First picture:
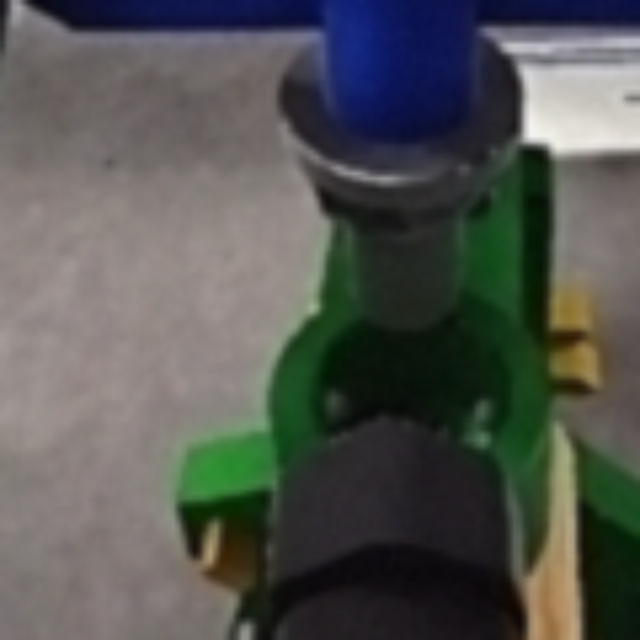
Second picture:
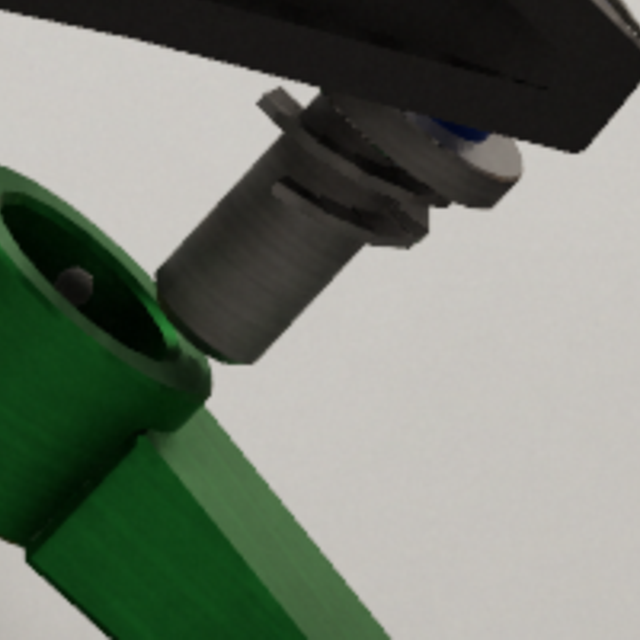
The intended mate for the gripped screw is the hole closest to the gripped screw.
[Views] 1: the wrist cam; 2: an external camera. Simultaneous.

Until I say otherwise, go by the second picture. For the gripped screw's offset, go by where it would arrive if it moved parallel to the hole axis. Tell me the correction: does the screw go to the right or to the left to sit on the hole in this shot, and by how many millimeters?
To the left, 10 millimeters
